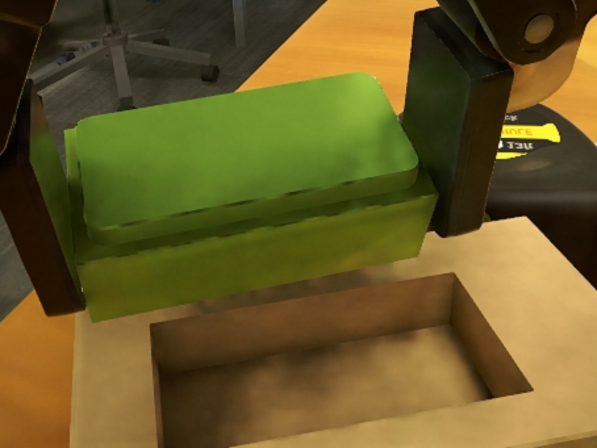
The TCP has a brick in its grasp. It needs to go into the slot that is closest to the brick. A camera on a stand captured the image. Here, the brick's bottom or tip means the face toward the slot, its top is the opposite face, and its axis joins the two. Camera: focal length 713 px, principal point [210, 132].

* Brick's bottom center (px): [241, 222]
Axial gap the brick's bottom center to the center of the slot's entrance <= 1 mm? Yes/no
No
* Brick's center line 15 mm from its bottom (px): [241, 175]
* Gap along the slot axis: 16.2 mm
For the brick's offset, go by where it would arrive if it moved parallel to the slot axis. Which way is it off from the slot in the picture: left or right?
Left
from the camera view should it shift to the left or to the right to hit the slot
to the right
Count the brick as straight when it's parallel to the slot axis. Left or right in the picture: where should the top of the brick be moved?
Left
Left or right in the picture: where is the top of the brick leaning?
Right
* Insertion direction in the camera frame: [0.10, 0.88, 0.47]
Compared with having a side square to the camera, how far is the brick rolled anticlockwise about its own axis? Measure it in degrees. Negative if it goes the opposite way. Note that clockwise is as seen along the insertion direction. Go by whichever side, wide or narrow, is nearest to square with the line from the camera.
14
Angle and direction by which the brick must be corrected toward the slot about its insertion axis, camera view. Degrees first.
3° clockwise
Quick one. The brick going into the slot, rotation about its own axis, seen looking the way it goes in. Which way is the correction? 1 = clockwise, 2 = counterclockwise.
1
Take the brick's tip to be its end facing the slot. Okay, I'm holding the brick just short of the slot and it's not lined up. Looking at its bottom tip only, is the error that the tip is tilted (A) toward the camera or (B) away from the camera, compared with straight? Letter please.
B
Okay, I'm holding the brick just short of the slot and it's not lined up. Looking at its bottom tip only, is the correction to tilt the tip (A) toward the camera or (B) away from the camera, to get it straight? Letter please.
A
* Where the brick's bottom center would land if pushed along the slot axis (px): [247, 284]
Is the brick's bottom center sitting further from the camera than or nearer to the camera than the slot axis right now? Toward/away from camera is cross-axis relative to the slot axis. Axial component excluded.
Further
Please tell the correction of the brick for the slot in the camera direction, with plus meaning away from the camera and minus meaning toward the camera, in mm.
-20.7 mm
